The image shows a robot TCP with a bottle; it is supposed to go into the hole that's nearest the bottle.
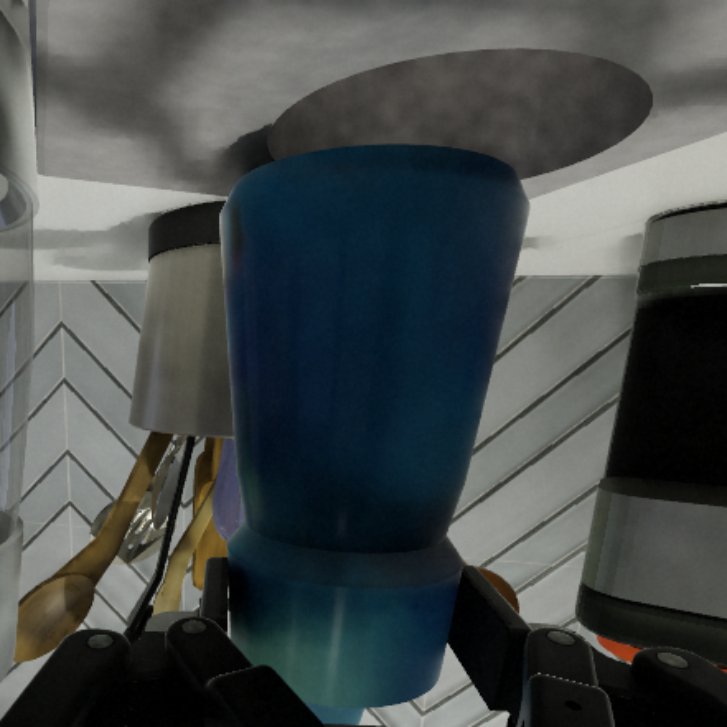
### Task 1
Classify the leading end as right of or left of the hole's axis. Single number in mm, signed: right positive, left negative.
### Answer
-14.9
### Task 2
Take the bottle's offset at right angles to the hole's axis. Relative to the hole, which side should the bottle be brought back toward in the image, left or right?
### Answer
Right
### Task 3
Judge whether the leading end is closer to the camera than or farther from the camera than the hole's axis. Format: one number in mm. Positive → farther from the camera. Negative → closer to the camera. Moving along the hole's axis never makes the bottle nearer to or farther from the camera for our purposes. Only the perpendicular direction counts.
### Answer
+15.0
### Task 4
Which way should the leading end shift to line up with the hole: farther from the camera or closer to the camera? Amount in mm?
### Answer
closer, 15.0 mm
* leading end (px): (368, 195)
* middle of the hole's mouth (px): (441, 141)
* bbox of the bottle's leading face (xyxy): [229, 142, 523, 229]
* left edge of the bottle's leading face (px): (232, 202)
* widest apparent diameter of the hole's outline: 389 px
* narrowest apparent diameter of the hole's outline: 137 px
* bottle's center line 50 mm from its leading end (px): (352, 404)
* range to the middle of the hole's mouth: 15.4 cm
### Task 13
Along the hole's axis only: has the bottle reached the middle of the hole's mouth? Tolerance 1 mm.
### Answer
no
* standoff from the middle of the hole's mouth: 5.7 mm
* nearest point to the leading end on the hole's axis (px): (438, 171)
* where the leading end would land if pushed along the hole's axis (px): (370, 169)
